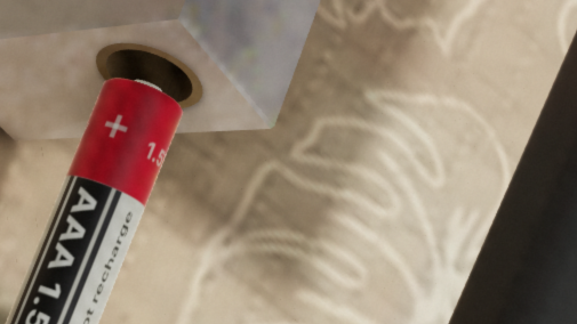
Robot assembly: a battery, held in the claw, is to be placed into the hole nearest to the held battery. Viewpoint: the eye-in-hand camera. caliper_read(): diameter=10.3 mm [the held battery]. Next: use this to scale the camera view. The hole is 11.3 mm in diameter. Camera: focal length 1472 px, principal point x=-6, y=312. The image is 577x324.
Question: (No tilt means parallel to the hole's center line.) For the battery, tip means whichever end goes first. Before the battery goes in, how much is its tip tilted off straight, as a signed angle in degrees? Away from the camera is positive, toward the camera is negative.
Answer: -14°
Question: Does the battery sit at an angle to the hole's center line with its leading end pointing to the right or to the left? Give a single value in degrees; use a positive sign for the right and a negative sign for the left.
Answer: 0
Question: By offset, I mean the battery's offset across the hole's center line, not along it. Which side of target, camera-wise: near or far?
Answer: Near.
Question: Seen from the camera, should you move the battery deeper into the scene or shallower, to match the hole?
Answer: Deeper
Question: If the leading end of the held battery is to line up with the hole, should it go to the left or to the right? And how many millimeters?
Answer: 0 mm
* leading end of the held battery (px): x=148, y=86
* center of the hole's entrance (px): x=148, y=76
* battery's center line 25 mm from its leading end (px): x=71, y=275
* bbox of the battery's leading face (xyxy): [109, 67, 186, 104]
